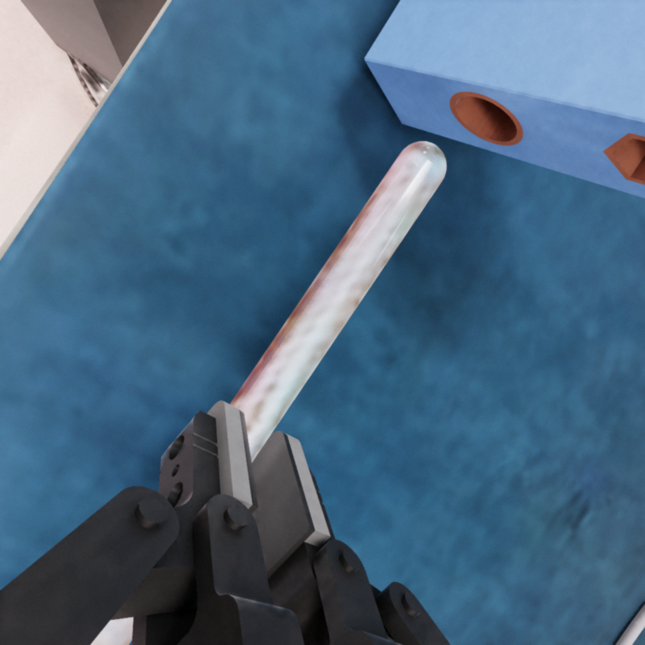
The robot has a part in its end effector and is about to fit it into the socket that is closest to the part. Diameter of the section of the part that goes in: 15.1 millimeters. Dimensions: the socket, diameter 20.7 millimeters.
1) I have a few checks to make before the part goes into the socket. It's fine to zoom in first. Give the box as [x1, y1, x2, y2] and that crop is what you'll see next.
[270, 20, 600, 350]
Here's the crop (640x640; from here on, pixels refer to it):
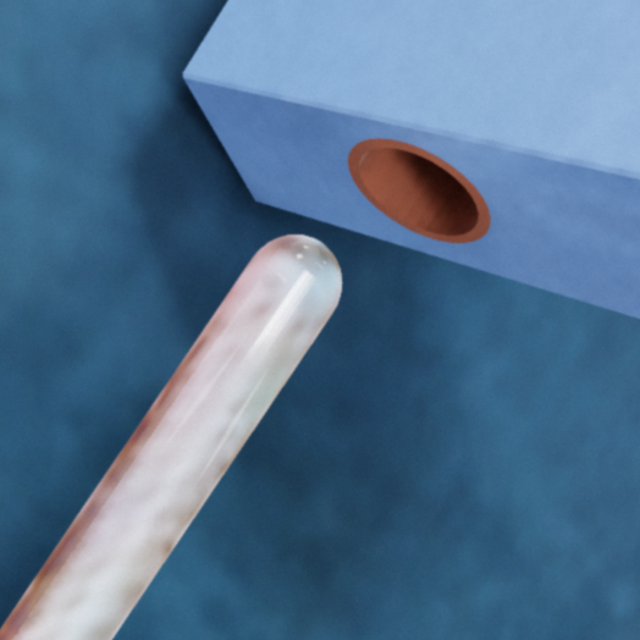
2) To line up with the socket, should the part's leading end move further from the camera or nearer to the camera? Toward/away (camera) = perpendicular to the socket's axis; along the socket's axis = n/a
Further
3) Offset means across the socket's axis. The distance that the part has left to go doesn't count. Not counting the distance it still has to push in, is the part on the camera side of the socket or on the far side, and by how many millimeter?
On the camera side, 1.3 mm.
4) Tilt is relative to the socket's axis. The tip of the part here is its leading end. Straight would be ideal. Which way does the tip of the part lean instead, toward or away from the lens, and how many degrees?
Away from the lens, 5°
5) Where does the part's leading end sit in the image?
(318, 246)
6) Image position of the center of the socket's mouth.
(417, 193)
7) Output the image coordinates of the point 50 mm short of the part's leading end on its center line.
(139, 511)
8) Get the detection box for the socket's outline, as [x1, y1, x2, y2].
[359, 147, 478, 235]
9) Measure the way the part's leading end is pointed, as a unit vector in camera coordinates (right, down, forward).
[0.56, -0.83, 0.02]
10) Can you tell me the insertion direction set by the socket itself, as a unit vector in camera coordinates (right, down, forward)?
[0.54, -0.84, -0.06]
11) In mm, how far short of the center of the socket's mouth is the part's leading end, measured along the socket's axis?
15.3 mm
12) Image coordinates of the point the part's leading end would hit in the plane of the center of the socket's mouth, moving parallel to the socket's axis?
(373, 161)
